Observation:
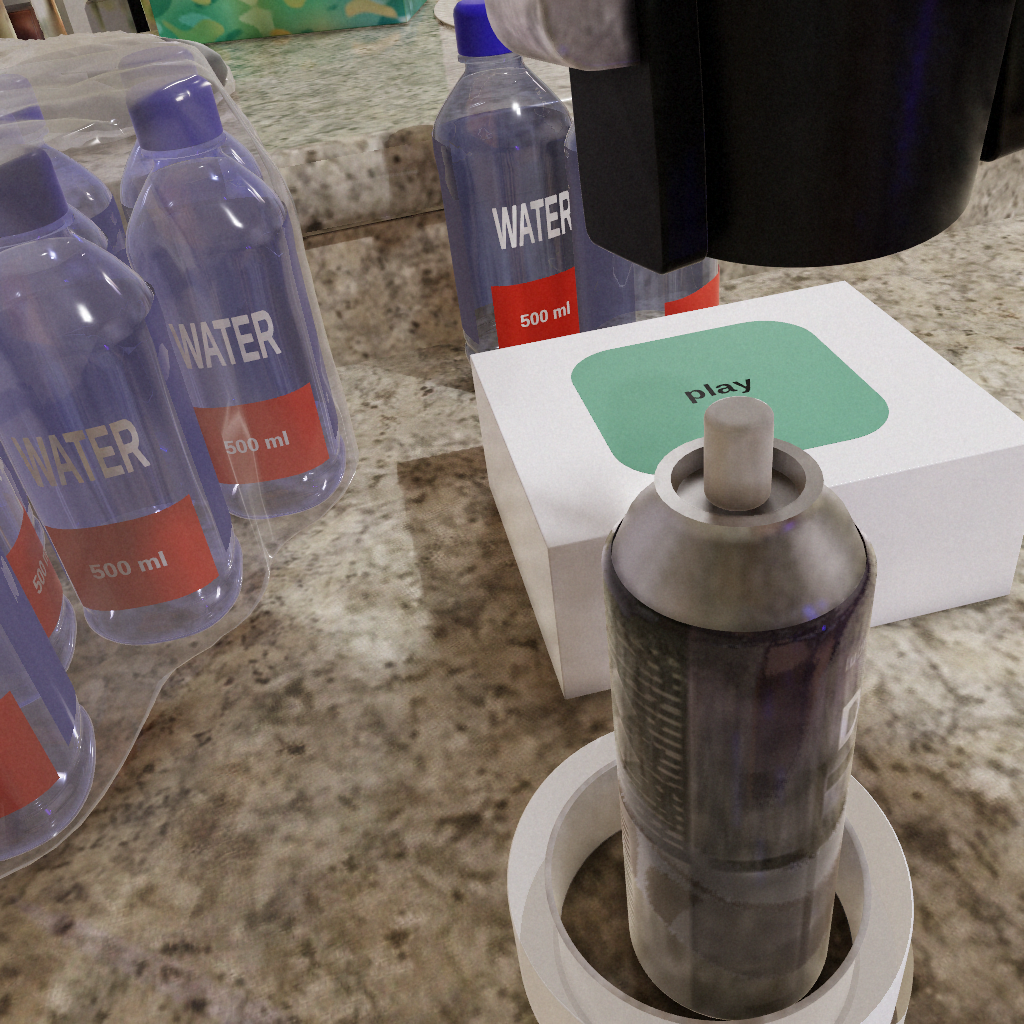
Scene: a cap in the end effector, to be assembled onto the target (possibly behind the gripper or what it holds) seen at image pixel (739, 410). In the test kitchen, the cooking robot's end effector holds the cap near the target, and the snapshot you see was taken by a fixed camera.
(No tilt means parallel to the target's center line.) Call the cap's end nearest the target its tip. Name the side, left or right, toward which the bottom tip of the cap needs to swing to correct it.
right

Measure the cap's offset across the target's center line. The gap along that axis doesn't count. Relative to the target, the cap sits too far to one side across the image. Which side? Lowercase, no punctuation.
right

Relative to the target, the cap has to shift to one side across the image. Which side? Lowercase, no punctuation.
left

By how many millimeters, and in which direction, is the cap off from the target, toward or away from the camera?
4 mm away from the camera

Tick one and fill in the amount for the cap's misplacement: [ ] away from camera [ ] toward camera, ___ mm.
Away from camera, 4 mm

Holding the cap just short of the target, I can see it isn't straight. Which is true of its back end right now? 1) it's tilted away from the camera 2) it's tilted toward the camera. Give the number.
2

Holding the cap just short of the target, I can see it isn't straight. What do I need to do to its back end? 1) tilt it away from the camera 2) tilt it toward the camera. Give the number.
1

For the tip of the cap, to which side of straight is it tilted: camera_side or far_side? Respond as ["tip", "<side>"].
["tip", "far_side"]
